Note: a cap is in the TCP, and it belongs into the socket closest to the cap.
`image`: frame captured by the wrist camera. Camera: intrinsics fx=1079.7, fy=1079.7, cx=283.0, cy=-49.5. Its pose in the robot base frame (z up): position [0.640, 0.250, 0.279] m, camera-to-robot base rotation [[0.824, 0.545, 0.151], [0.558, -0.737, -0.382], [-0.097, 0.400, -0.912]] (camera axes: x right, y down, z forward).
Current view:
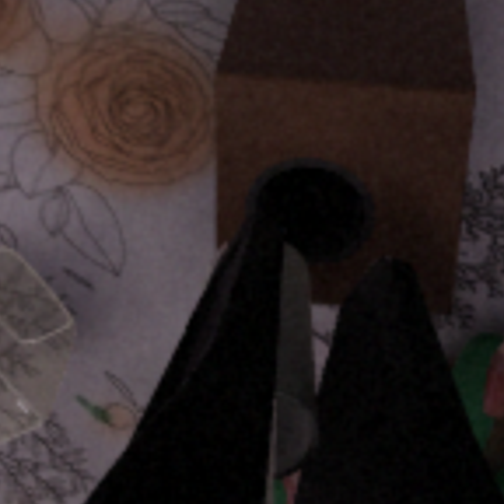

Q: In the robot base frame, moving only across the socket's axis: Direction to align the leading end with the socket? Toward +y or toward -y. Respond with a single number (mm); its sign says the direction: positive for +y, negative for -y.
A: 4
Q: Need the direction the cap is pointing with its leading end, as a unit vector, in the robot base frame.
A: [-0.09, -0.08, -0.99]
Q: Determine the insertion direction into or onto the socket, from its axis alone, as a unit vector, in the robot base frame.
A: [0.00, 0.00, -1.00]
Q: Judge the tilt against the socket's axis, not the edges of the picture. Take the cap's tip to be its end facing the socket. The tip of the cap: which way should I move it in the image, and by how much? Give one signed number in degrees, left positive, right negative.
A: -7°
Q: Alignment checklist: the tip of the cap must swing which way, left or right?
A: right
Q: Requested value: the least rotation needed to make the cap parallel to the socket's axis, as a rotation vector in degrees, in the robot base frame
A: [4, -5, 0]
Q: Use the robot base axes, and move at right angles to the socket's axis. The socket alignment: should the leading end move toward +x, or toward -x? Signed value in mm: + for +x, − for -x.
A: 6
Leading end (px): [257, 274]
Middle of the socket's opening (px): [309, 212]
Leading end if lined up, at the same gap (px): [301, 278]
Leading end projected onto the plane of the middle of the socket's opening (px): [268, 209]
